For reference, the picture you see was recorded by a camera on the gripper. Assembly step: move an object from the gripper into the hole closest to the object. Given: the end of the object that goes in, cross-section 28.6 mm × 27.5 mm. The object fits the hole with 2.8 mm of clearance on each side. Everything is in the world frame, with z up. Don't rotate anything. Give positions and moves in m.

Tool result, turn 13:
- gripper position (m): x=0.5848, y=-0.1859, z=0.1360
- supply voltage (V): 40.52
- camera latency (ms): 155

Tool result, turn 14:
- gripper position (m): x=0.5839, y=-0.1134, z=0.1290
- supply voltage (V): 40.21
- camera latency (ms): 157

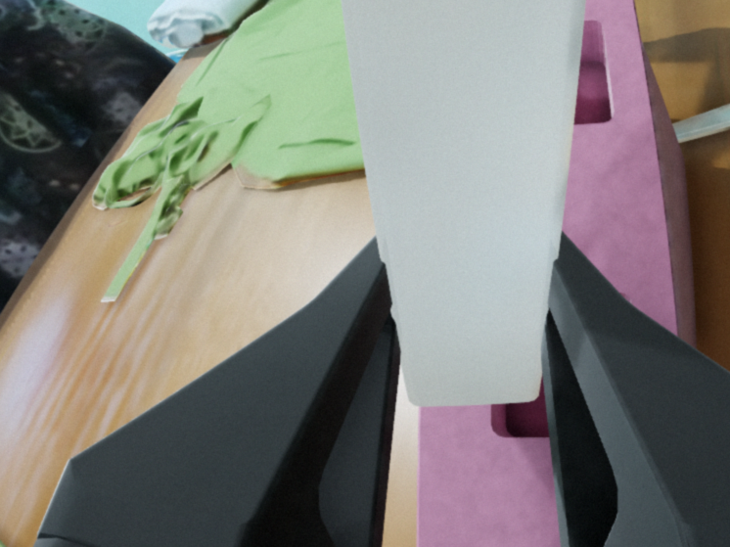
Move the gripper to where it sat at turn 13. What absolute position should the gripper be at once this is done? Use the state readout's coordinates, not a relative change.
x=0.5848, y=-0.1859, z=0.1360
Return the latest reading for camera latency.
157 ms
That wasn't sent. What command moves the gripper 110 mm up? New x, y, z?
x=0.5839, y=-0.1134, z=0.2390
